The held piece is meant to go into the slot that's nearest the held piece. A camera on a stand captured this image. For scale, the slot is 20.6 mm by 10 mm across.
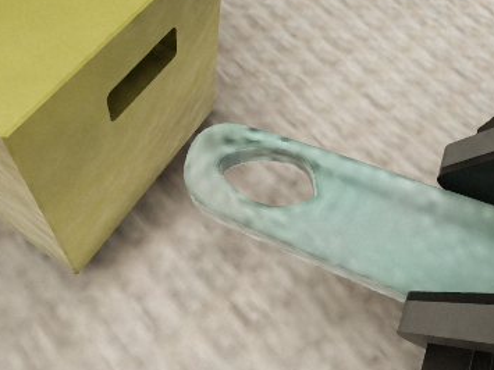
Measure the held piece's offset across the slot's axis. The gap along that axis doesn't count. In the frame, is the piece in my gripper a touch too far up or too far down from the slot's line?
down
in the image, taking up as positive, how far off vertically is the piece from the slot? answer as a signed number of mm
-8.9 mm
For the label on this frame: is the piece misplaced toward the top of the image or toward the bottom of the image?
Bottom
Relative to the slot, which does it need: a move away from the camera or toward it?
toward
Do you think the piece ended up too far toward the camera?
No
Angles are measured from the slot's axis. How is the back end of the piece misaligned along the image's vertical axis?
Tilted up
